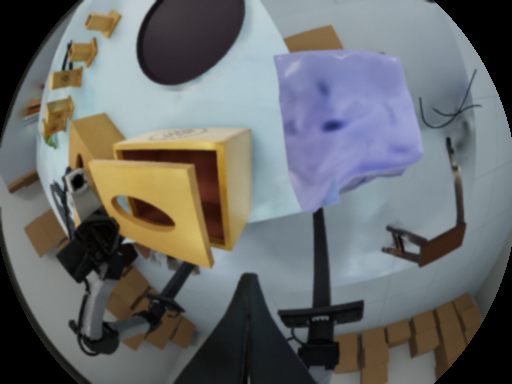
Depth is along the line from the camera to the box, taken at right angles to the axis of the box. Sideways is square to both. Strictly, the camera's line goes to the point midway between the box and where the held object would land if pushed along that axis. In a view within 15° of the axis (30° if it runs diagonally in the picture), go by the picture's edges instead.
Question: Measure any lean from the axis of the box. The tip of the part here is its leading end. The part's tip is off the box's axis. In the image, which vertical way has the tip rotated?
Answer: Up
